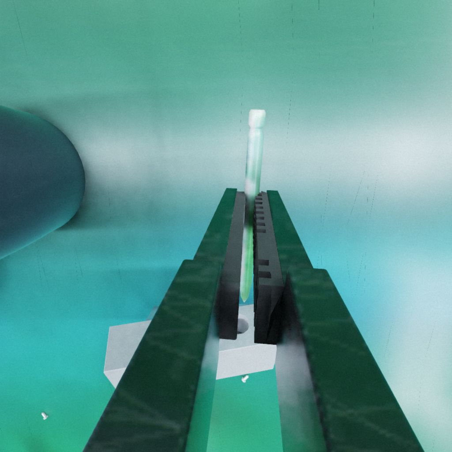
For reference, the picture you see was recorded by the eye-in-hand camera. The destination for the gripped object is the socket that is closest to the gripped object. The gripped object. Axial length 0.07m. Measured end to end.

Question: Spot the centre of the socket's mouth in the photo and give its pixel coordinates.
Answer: (238, 323)

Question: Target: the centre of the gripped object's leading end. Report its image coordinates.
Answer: (244, 302)

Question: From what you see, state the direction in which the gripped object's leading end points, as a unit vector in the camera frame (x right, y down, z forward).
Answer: [-0.03, 0.90, 0.43]

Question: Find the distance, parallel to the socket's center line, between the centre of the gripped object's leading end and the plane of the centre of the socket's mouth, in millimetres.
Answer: 16.9 mm

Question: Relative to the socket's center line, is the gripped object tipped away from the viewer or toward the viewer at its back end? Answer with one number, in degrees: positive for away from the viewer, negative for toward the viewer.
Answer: +17

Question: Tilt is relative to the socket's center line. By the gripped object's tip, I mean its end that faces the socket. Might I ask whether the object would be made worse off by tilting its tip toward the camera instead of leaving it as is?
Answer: Yes

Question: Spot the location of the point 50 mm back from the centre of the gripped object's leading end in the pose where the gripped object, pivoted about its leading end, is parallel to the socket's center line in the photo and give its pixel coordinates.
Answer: (253, 201)

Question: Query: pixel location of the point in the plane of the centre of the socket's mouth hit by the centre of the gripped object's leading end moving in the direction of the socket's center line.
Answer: (242, 324)

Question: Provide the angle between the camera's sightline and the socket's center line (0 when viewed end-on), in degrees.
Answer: 28°
